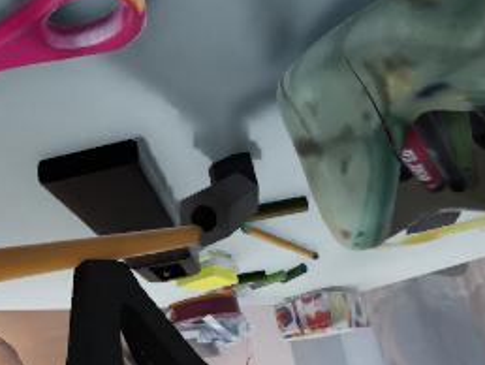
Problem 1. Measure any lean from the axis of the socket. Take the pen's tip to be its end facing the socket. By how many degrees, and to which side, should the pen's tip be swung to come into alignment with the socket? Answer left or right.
8 degrees, left
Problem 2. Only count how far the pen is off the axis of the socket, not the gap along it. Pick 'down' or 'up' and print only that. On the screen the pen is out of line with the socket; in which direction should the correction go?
up
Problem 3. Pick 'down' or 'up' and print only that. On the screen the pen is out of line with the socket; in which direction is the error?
down
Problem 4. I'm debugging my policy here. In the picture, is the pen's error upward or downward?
Downward
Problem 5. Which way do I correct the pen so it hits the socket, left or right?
left
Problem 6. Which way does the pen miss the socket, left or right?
right
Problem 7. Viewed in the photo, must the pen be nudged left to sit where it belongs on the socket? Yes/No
Yes
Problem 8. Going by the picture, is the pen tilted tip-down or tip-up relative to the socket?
tip-down
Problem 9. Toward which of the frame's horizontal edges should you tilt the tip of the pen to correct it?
Toward the top edge
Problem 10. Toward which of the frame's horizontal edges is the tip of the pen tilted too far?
Toward the bottom edge
